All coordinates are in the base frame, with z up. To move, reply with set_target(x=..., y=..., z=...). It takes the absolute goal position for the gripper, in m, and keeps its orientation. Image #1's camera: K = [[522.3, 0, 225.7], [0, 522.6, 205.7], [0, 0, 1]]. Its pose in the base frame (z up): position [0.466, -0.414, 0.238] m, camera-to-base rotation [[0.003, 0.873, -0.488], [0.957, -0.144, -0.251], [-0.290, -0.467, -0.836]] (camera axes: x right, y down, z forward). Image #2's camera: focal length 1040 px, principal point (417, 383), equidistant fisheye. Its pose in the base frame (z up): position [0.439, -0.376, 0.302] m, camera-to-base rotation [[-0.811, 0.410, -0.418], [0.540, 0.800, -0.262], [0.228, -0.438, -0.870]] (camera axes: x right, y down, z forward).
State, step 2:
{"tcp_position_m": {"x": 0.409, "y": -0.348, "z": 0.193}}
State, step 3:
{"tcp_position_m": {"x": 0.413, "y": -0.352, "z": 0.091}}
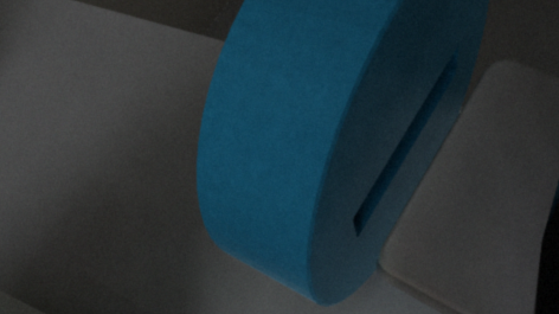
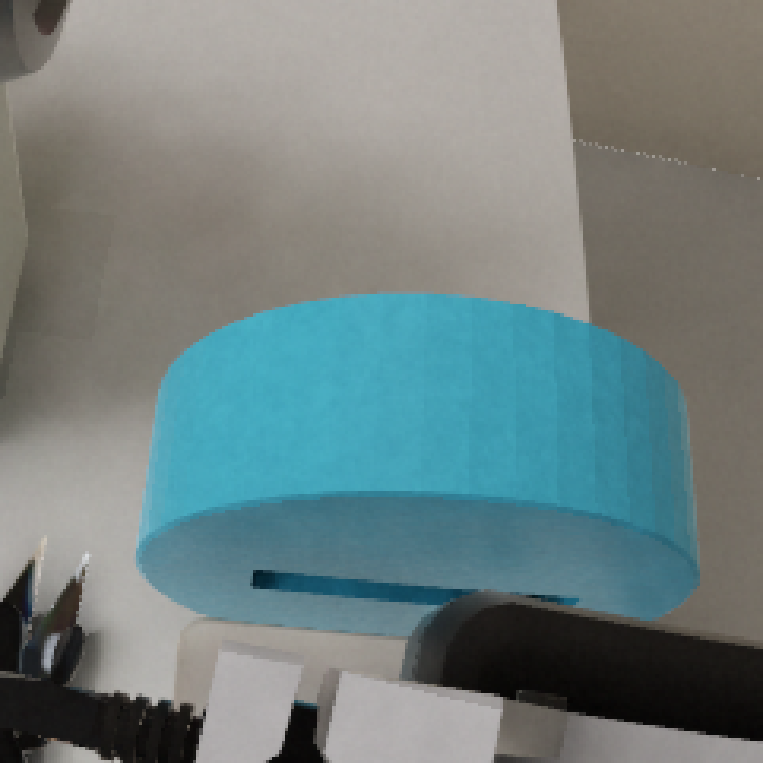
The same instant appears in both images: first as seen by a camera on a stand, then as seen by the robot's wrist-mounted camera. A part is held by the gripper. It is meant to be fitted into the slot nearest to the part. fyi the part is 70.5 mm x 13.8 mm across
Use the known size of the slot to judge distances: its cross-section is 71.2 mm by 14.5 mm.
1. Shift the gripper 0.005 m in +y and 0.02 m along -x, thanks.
set_target(x=0.393, y=-0.347, z=0.091)
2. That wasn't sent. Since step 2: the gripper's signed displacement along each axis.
{"x": 0.004, "y": -0.004, "z": -0.102}
